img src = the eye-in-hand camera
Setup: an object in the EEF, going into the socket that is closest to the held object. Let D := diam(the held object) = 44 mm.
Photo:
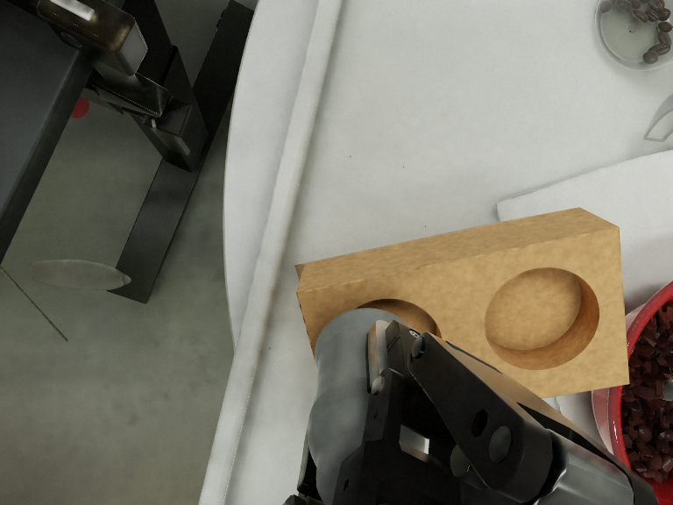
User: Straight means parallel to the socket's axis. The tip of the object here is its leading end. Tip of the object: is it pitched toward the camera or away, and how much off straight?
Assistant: Toward, 3°
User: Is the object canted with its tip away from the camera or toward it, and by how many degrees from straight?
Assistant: Tip toward the camera, 3°
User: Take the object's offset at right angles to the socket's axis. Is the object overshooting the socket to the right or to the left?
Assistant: left
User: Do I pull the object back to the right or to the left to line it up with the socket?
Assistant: right
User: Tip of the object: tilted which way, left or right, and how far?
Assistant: 2° to the right
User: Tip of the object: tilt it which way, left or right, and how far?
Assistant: 2° to the left
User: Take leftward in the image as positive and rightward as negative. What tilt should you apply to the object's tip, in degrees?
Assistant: 2°
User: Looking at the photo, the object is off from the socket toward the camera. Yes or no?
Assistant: Yes
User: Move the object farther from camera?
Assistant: Yes
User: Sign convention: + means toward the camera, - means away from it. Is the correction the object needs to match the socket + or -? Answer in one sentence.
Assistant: The correction is -.
